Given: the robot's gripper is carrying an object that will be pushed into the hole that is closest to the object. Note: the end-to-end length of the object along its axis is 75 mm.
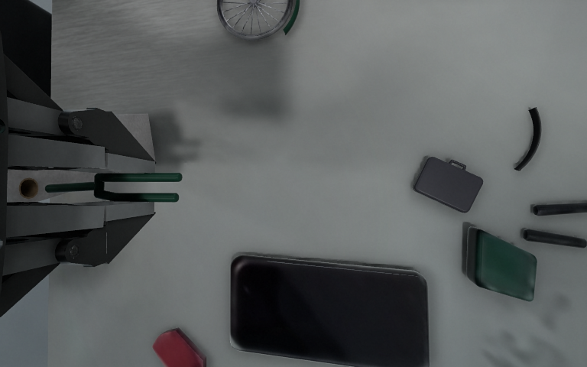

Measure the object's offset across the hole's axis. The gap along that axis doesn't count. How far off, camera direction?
2 mm too close to the camera.
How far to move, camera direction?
2 mm away from the camera.
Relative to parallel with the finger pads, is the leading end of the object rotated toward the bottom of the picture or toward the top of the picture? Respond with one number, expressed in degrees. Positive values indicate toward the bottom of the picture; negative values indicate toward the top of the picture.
1
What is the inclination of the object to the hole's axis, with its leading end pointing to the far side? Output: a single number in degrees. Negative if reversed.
1
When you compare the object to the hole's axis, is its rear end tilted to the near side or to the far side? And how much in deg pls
1° to the near side
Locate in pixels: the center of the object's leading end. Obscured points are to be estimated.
(47, 188)
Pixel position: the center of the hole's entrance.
(28, 188)
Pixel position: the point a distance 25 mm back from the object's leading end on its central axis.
(89, 188)
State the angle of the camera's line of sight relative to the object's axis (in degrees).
42
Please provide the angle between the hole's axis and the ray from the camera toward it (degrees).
41
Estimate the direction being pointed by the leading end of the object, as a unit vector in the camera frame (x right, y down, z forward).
[-0.99, 0.01, 0.16]
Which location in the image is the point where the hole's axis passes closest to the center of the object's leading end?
(50, 188)
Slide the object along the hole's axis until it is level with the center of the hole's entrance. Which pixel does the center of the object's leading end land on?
(26, 188)
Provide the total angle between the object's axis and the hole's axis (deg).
1
